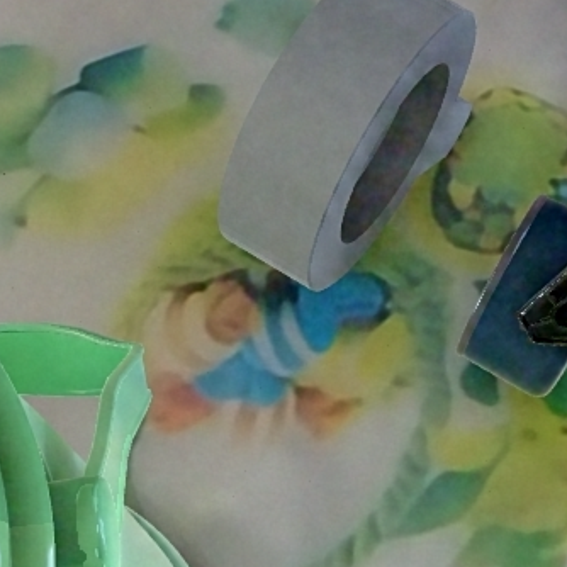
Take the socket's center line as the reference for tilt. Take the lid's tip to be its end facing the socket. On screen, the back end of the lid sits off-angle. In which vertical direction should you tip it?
Down
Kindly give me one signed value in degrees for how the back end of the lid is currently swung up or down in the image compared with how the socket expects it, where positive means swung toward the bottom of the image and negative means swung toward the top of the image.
-2°
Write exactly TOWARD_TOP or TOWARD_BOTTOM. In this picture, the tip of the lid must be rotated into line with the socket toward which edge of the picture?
TOWARD_TOP
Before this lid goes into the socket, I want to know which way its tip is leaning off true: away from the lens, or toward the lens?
Toward the lens
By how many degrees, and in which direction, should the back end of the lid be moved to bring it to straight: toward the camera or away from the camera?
3°, toward the camera
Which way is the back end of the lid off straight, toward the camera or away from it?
Away from the camera, by 3°.
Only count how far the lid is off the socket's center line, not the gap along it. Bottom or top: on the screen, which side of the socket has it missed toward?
bottom
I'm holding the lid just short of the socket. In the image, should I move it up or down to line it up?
up
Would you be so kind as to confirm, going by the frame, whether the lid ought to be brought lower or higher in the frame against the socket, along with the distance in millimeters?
Higher, 19 mm
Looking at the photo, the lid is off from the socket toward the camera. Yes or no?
No
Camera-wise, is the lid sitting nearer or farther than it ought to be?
farther
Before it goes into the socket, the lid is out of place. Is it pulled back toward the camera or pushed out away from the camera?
Pushed out
